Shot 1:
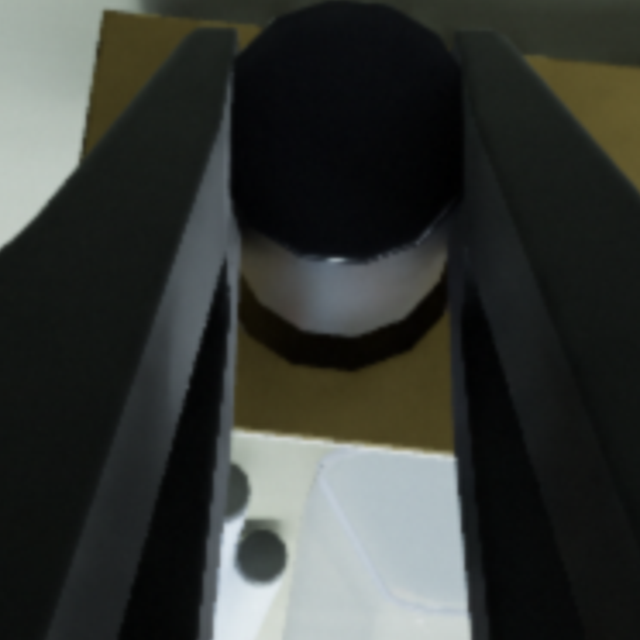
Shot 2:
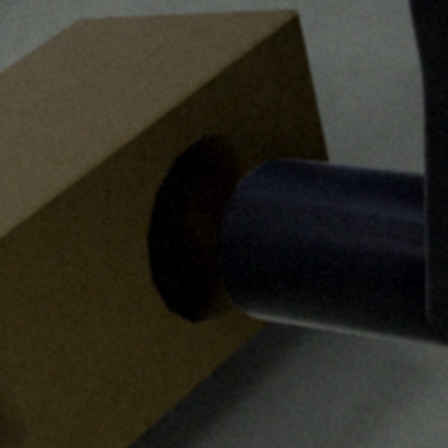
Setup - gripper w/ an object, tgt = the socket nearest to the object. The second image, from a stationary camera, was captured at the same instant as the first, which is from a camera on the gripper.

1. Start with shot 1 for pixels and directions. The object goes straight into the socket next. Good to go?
Yes. It's lined up and straight, so slide it straight in.
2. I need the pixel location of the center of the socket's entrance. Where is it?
(338, 232)
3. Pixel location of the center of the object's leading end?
(341, 220)
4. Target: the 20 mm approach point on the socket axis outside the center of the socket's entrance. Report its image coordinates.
(336, 201)
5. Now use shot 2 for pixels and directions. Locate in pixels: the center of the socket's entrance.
(212, 229)
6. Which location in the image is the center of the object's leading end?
(267, 238)
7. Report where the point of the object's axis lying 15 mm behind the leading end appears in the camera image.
(383, 254)
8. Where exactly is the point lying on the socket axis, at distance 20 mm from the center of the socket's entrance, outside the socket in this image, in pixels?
(357, 247)
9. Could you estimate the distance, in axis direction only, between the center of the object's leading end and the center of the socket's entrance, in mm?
8.3 mm
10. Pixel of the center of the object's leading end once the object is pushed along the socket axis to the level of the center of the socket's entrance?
(211, 231)
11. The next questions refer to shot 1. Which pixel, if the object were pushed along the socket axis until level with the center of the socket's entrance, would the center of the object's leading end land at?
(341, 232)
